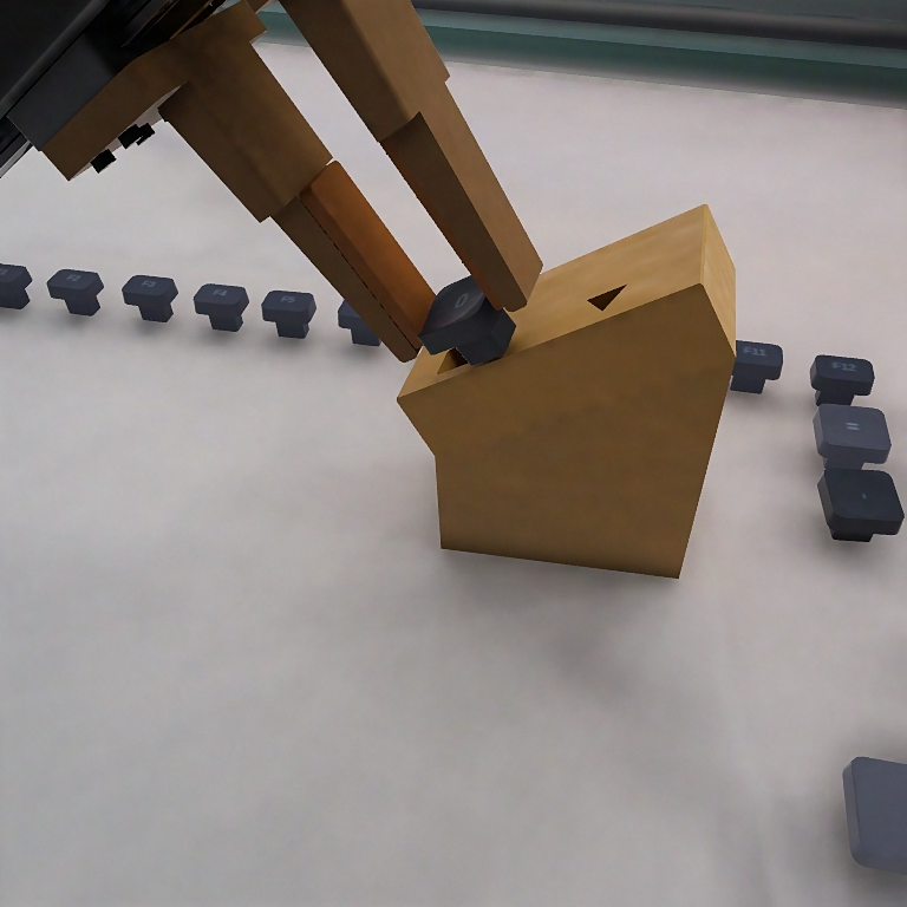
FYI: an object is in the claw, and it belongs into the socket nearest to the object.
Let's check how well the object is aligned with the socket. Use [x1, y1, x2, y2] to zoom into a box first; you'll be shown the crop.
[380, 220, 590, 430]
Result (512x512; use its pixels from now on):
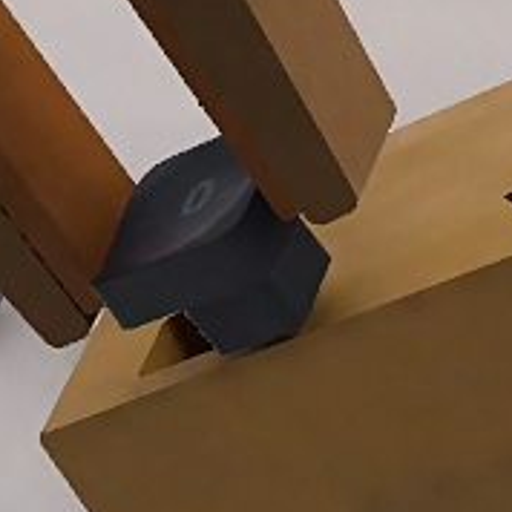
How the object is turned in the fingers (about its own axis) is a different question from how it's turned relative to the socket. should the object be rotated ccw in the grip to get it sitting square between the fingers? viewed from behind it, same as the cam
yes
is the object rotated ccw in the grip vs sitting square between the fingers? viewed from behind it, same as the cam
no
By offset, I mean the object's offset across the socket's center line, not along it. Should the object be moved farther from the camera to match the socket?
Yes
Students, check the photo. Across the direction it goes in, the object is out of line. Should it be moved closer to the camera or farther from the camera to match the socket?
Farther
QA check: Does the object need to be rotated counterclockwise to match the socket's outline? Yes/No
Yes
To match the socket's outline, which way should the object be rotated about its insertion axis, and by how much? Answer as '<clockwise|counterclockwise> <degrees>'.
counterclockwise 10
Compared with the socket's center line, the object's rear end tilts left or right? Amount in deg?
left, 7°
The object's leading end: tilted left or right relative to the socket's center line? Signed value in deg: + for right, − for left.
7
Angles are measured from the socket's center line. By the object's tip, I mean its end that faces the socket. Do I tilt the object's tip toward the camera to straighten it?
Yes.
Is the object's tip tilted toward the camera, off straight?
No.
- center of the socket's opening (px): x=198, y=329
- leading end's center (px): x=275, y=305
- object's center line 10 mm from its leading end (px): x=199, y=212
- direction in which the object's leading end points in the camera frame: [0.59, 0.64, 0.49]
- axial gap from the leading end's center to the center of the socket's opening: 1.3 mm
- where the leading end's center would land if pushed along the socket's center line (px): x=283, y=319
